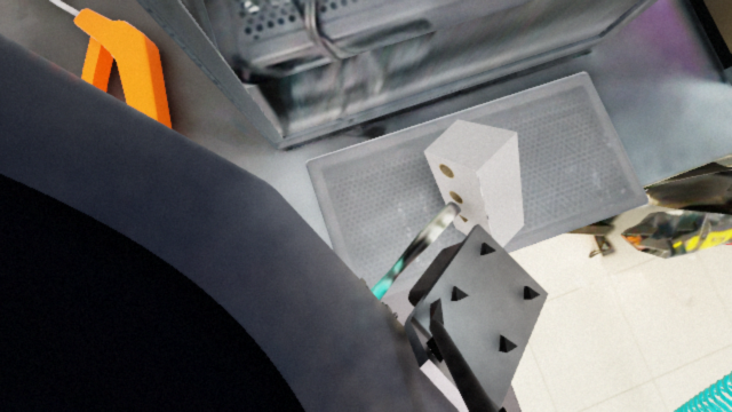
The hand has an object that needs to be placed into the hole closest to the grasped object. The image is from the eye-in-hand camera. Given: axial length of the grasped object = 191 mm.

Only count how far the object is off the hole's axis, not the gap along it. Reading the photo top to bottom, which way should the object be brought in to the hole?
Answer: Toward the top
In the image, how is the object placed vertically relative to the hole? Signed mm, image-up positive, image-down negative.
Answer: -4 mm
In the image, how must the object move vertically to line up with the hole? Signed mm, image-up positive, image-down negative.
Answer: +4 mm
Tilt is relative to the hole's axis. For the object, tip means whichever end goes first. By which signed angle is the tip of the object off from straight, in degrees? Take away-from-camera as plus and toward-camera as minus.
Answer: +8°
